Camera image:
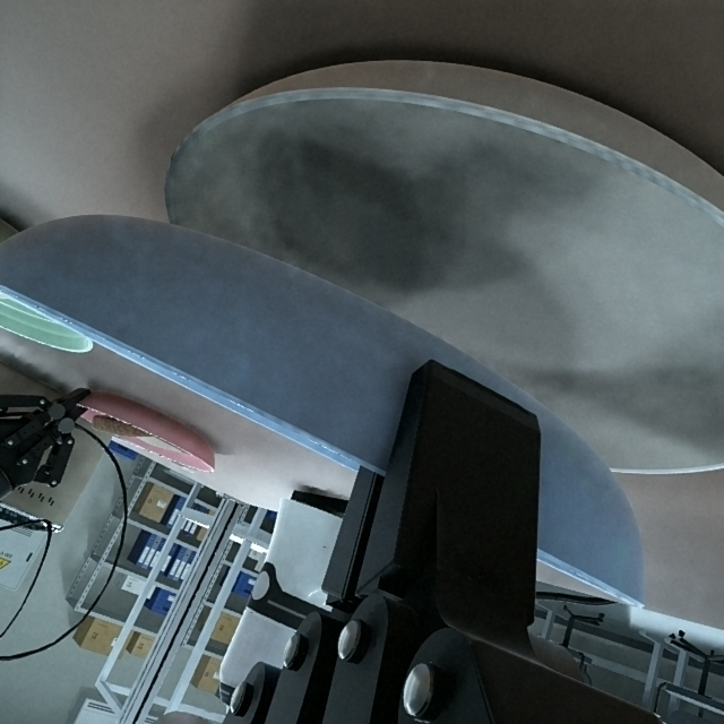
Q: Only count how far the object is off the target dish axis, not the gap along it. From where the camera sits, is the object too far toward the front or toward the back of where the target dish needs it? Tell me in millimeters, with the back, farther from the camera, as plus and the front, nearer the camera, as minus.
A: -2 mm
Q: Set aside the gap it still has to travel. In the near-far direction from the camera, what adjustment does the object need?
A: Move it farther from the camera.
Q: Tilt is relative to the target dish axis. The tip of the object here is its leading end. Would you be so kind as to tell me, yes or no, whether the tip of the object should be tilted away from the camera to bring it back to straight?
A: Yes
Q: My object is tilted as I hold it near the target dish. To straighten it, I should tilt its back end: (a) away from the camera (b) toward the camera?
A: b
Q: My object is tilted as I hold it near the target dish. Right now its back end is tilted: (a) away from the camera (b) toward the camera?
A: a
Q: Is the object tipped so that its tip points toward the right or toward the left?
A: Its tip points toward the right.
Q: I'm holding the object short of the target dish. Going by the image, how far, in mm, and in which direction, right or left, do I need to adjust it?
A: 28 mm, right
